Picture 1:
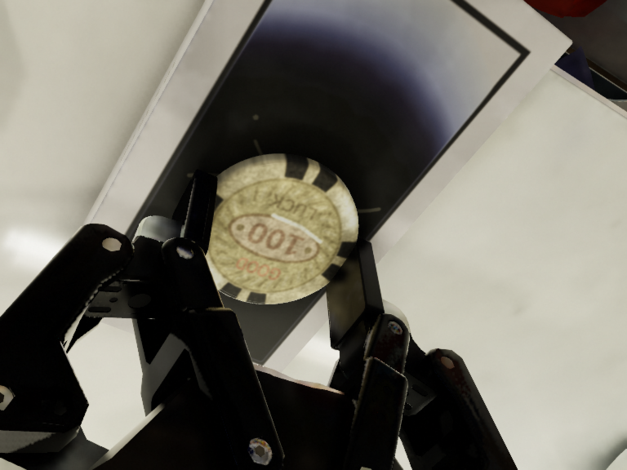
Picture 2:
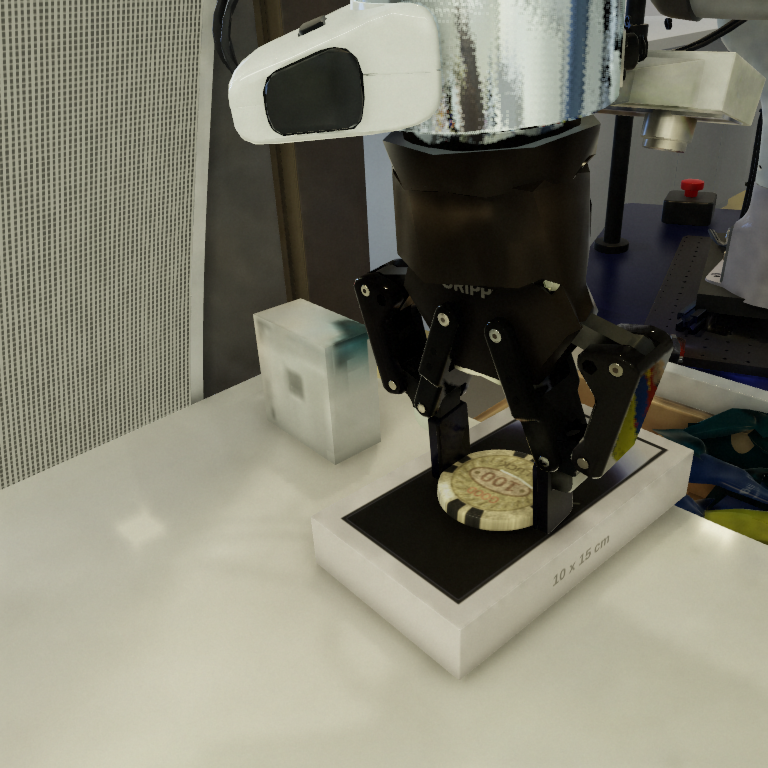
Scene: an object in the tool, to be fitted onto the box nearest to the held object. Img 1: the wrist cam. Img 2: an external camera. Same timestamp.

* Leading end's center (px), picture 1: (273, 228)
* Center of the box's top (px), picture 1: (284, 185)
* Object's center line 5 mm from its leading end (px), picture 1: (274, 236)
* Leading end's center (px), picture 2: (498, 493)
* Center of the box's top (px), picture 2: (511, 481)
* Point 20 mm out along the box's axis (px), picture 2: (512, 447)
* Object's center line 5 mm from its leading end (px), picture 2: (498, 485)
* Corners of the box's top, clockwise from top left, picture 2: (309, 515), (543, 386), (695, 449), (459, 630)
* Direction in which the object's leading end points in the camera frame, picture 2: [0.04, 0.88, 0.46]
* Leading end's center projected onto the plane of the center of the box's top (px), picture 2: (498, 498)
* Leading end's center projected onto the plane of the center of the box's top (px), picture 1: (273, 223)
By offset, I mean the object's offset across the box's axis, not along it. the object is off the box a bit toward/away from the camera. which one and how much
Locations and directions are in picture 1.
away, 15 mm
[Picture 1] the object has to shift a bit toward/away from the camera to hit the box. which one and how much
toward, 15 mm
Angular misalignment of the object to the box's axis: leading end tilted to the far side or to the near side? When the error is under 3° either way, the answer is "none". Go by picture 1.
none
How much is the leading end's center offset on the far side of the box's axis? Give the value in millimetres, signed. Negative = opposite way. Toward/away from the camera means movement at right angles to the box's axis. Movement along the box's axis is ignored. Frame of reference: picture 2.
-15
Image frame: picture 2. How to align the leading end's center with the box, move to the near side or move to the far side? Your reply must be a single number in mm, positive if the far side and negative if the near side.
+15
